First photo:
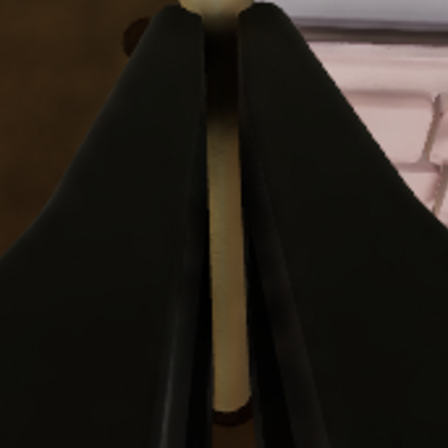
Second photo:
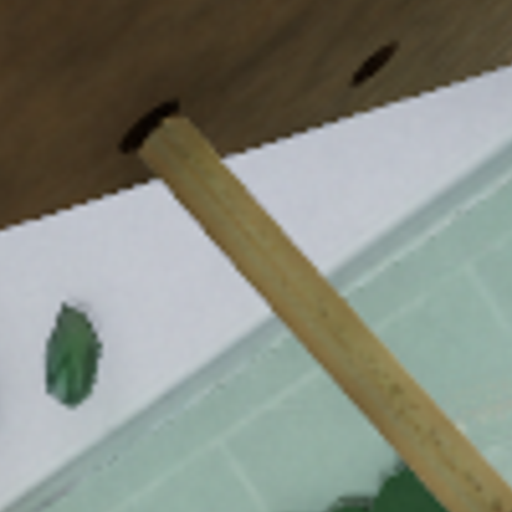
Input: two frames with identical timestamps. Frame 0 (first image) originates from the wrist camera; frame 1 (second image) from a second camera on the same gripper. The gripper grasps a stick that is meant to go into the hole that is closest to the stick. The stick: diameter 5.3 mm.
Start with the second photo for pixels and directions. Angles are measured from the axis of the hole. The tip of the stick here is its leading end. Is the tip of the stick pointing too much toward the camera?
Yes
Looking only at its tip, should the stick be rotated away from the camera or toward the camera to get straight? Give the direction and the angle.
Away from the camera, 1.5°
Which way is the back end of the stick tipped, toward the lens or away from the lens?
Away from the lens
